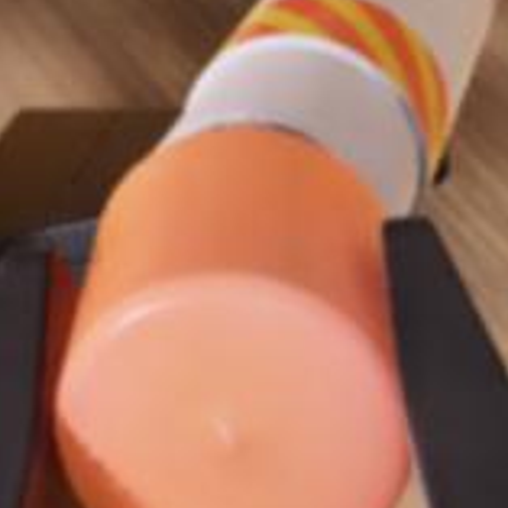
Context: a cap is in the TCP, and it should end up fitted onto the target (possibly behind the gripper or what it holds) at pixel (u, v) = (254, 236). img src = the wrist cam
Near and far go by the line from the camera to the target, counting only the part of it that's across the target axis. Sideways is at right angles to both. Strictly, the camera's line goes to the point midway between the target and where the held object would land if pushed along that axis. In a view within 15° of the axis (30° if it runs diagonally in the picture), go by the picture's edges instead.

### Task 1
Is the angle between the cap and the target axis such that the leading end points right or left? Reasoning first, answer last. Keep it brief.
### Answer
Leading end at (245, 264)
20 mm back along its center line: (235, 401)
If it were straight, that would be at (172, 395)
The difference has a component of 57.3 px right
At about 13.21 px/mm, that's 57.3 / 13.21 = 4.3 mm
Its back end leans asin(4.3 / 20) = 12° that way, so its leading end points left
Answer: left
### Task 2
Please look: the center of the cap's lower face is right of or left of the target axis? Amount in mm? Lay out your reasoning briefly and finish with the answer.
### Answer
Leading end at (245, 264), target at (254, 236)
Gap along the axis ≈ 4.8 mm
Pushed straight on, it lands at (259, 237)
Its miss has a component of 4.8 px right
Scale that way ≈ 10.85 px/mm
Offset = 4.8 / 10.85 = 0.4 mm
Answer: 0.4 mm right
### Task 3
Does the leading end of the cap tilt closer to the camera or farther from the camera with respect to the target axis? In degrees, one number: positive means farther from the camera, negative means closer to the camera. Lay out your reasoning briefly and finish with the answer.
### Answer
Leading end at (245, 264)
20 mm back along its center line: (235, 401)
If it were straight, that would be at (172, 395)
The difference has a component of 23.0 px closer to the camera
At about 10.3 px/mm, that's 23.0 / 10.3 = 2.2 mm
Its back end leans asin(2.2 / 20) = 6° that way, so its leading end points farther from the camera
Answer: 6
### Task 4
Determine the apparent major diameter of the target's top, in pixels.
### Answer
267
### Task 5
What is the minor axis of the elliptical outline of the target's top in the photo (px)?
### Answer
221
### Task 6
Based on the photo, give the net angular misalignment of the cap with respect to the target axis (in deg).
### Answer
14
